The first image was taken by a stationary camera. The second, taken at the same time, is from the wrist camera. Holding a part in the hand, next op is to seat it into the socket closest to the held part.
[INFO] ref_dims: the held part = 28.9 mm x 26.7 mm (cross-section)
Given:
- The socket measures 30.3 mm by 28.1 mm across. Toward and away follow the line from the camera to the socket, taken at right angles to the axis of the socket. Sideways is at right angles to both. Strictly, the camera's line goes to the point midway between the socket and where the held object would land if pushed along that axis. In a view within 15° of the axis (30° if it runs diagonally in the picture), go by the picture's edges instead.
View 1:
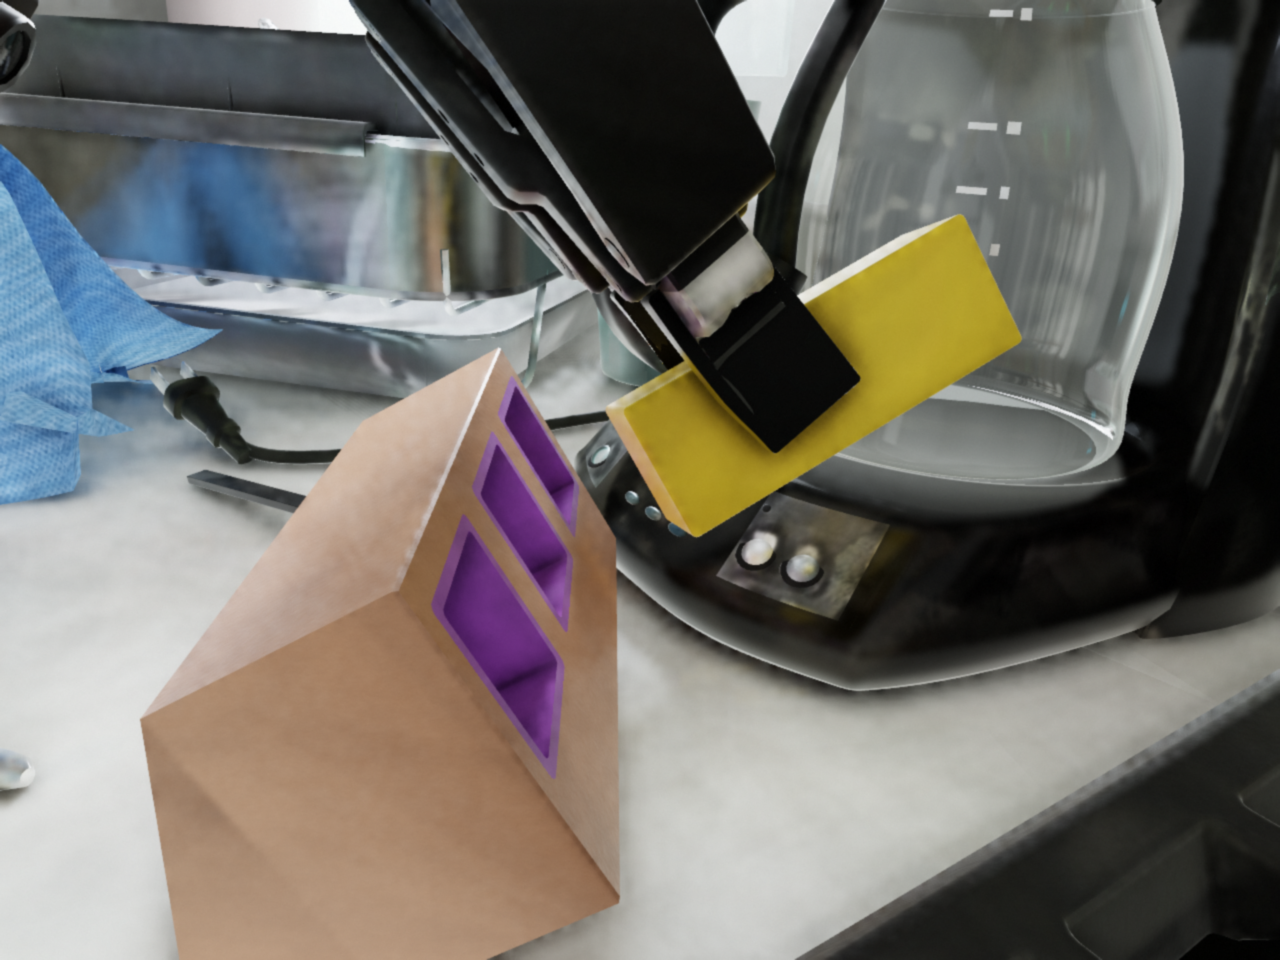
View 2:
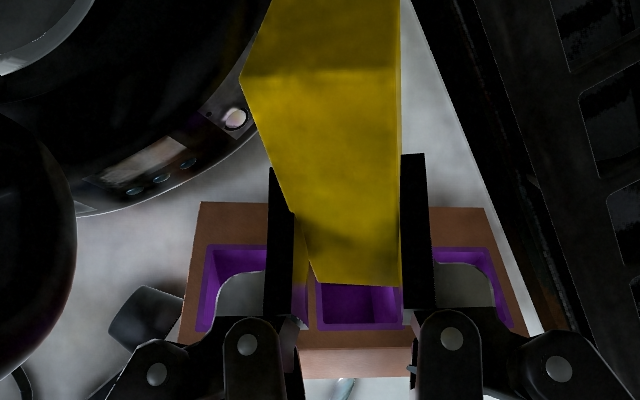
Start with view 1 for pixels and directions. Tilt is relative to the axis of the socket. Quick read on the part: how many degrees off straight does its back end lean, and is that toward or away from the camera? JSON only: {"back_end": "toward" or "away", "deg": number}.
{"back_end": "away", "deg": 15}
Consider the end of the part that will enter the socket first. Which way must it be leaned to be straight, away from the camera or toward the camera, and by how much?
Away from the camera, 15°
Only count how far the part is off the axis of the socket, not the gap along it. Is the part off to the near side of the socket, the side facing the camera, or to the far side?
far
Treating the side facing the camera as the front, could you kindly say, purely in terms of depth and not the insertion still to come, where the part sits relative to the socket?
Behind it
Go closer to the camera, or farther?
Closer.
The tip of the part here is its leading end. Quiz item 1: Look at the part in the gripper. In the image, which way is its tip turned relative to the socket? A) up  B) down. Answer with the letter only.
B
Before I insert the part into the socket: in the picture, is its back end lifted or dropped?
Lifted
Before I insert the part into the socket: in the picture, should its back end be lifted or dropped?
Dropped
